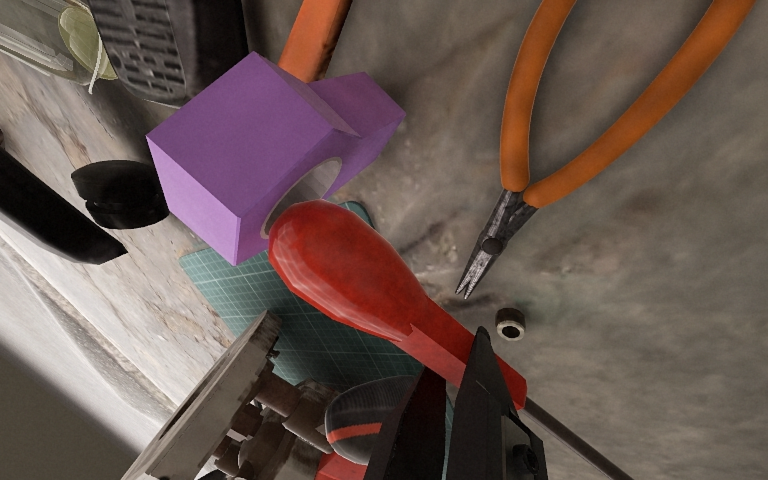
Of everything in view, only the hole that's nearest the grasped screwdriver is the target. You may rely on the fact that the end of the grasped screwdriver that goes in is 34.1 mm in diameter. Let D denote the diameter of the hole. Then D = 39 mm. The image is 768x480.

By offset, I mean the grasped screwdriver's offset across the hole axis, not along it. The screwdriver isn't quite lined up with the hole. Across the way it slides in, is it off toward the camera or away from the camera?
toward

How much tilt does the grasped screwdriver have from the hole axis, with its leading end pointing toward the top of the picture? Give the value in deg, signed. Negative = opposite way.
-5

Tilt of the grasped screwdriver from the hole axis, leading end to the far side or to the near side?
Near side

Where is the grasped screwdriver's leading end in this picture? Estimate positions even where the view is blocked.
(283, 219)

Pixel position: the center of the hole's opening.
(304, 199)

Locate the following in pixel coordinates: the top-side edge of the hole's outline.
(339, 164)

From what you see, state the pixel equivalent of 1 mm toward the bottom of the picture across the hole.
2.6

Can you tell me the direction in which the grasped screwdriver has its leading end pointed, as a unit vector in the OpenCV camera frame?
[-0.77, -0.62, -0.14]

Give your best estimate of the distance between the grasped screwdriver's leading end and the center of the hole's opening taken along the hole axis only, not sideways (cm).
0.2

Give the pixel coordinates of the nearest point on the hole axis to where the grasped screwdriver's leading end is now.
(308, 203)

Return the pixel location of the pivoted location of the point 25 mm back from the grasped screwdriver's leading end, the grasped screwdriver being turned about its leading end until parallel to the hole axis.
(336, 267)

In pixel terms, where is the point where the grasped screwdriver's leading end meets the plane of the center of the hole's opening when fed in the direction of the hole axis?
(278, 214)
